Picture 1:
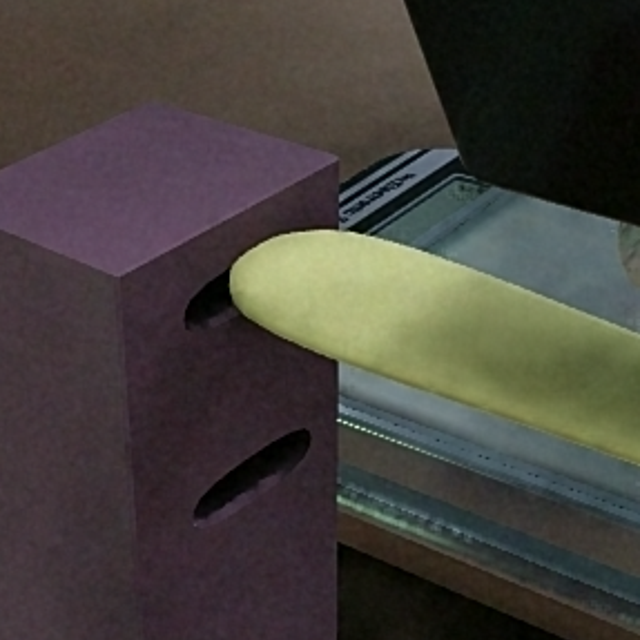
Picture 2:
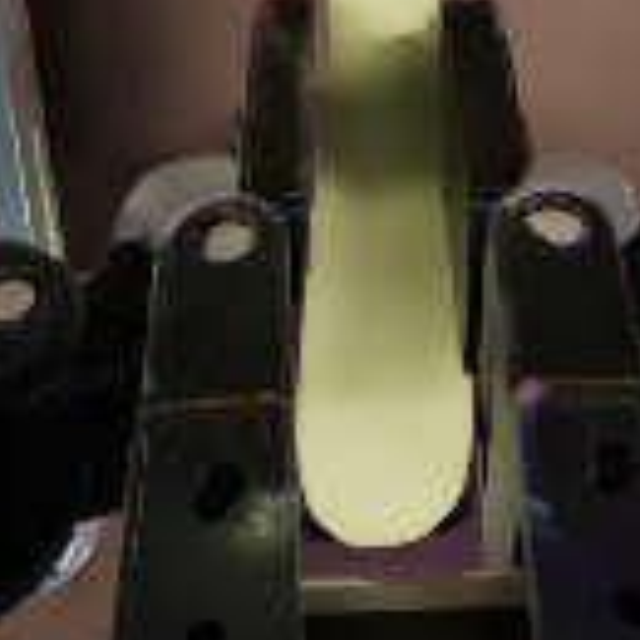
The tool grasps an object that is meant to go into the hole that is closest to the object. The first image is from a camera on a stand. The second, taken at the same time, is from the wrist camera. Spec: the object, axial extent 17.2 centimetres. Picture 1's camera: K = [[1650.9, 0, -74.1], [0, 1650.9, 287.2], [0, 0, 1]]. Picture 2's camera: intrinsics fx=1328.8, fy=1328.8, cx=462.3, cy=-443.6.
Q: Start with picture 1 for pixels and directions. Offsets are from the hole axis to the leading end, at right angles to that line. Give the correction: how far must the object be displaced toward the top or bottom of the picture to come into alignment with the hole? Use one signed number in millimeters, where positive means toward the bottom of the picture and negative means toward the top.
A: +3 mm
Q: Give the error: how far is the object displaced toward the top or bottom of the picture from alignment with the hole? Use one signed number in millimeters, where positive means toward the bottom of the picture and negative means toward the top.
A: -3 mm
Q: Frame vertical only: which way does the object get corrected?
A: Toward the bottom
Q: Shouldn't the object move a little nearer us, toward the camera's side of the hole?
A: No
